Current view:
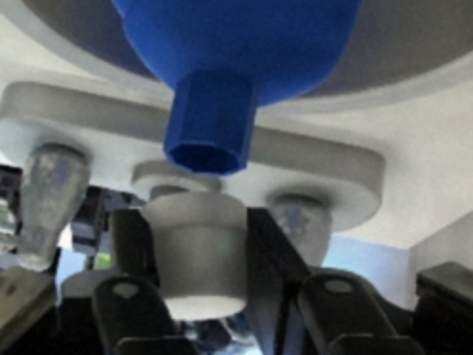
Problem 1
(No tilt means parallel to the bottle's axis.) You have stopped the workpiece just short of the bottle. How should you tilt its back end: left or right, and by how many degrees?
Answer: Left, 14°
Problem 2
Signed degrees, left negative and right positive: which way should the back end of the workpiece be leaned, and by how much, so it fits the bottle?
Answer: -14°
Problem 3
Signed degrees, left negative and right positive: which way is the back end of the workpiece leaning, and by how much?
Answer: +14°
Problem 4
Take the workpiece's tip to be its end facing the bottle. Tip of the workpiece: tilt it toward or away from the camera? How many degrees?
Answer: Toward, 4°
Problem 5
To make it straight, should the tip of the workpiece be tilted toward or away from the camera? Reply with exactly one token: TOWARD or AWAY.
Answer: TOWARD
